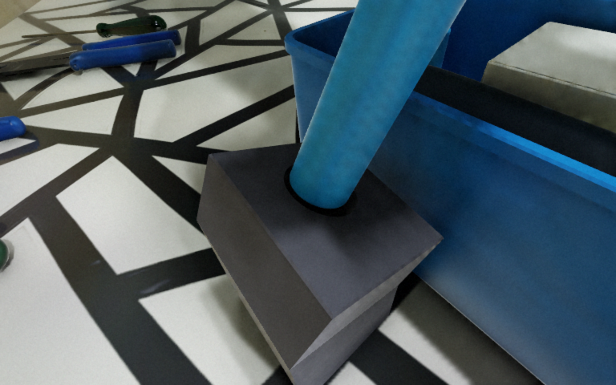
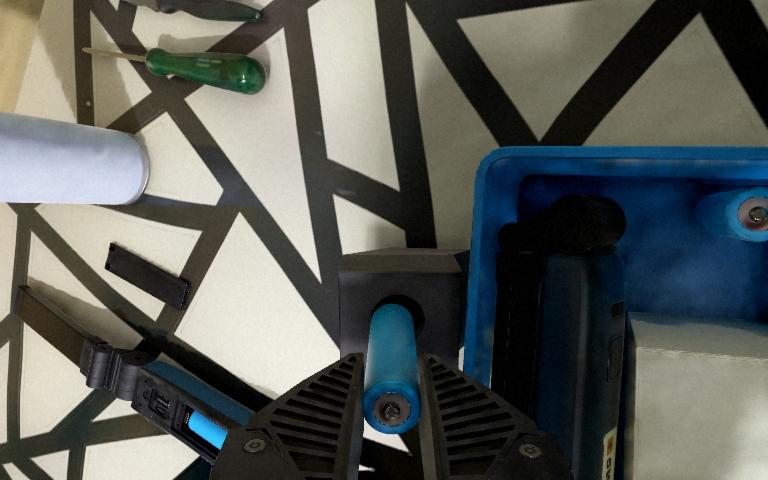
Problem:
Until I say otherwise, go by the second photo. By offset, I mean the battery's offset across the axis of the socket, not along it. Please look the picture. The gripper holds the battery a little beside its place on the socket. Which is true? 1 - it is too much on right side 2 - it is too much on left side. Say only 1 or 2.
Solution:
2
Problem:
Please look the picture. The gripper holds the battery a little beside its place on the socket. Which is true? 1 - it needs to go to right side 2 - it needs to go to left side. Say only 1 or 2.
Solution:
1
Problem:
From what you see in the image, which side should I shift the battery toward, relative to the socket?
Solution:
The right
